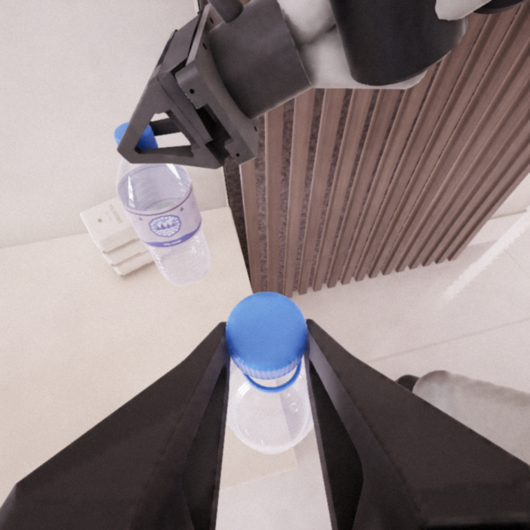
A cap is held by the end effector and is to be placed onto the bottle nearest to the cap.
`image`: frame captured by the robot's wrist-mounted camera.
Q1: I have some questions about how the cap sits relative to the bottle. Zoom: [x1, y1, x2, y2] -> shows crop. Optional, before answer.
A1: [170, 280, 330, 440]
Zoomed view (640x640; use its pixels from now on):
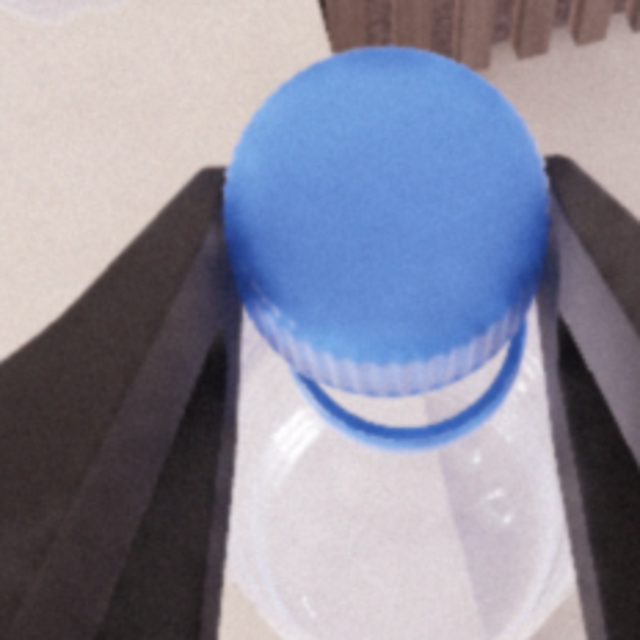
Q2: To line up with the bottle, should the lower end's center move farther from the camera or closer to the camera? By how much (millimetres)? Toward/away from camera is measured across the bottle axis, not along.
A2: 3.1 mm farther
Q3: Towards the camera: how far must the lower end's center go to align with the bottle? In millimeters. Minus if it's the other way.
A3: -3.1
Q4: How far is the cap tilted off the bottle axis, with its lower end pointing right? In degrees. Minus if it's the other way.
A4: 0
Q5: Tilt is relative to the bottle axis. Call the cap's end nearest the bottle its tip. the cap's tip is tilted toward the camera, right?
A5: no
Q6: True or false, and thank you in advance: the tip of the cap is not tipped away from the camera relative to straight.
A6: False
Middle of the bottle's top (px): (404, 285)
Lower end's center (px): (387, 235)
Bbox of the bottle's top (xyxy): [292, 180, 517, 402]
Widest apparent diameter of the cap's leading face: 311 px
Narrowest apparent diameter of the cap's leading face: 306 px
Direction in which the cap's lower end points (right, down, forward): [0.01, 0.51, 0.86]
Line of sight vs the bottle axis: 18 degrees
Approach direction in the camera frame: [0.01, 0.57, 0.82]
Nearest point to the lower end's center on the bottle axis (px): (405, 204)
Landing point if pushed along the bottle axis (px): (389, 313)
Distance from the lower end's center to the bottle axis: 3.6 mm
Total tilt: 4 degrees
